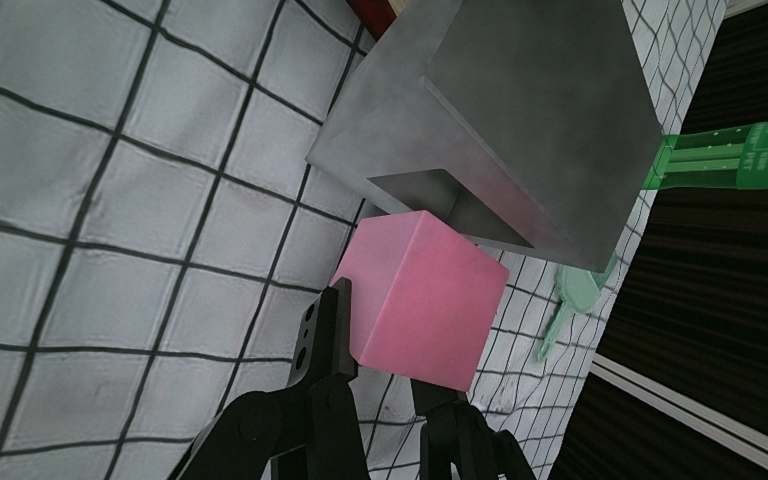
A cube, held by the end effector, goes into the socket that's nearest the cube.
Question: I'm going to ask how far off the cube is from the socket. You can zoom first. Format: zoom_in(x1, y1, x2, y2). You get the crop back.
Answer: zoom_in(240, 90, 570, 420)
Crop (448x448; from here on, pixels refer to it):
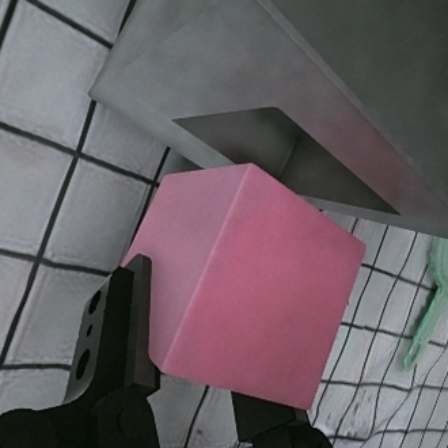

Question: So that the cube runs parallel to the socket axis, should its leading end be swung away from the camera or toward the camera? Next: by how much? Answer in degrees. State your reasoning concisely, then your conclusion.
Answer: Leading end at (257, 205)
50 mm back along its center line: (197, 353)
If it were straight, that would be at (189, 342)
The difference has a component of 7.4 px toward the camera
At about 1.07 px/mm, that's 7.4 / 1.07 = 6.9 mm
Its rear end leans asin(6.9 / 50) = 8° that way, so its leading end points away from the camera
Final answer: toward, 8°

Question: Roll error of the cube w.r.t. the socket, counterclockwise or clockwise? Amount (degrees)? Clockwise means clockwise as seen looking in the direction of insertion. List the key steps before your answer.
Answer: Across its leading end, its midline runs from (199, 167) to (304, 235)
Matched to the socket, that would run from (200, 167) to (302, 235)
So it's rolled about 2° counterclockwise
Final answer: counterclockwise, 2°

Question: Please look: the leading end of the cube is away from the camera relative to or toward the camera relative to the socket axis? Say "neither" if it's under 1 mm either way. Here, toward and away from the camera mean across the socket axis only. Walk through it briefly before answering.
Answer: Leading end at (257, 205), socket at (274, 162)
Gap along the axis ≈ 12.3 mm
Pushed straight in, it lands at (273, 172)
Its miss has a component of 9.4 px away from the camera
Scale that way ≈ 0.81 px/mm
Offset = 9.4 / 0.81 = 11.6 mm
Final answer: away

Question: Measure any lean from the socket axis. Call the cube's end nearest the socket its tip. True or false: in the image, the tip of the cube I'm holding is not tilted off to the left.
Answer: False

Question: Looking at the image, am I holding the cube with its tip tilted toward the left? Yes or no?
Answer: Yes
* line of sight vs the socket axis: 74°
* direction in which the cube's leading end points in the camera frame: [0.40, -0.89, 0.20]
